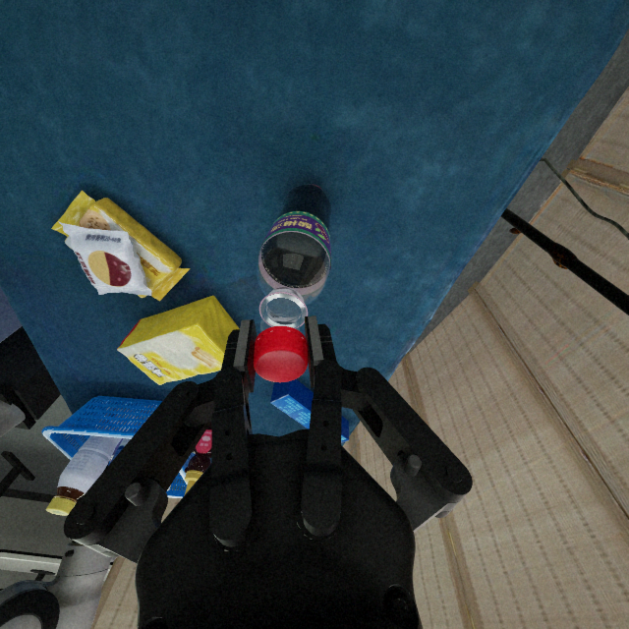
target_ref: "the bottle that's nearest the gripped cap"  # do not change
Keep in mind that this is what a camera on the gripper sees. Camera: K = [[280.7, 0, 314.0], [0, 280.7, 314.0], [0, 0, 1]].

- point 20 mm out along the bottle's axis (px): (274, 351)
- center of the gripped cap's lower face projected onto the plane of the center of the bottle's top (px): (284, 329)
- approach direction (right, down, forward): [0.05, -0.63, 0.78]
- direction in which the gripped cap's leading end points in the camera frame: [-0.08, -0.63, 0.77]
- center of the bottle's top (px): (279, 328)

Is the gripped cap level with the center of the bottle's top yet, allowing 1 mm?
no
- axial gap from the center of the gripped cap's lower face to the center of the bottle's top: 14.0 mm
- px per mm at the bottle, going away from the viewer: 1.2

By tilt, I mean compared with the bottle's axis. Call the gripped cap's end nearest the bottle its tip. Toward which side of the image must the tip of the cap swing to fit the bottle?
Right
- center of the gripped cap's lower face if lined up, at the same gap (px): (276, 344)
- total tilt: 8°
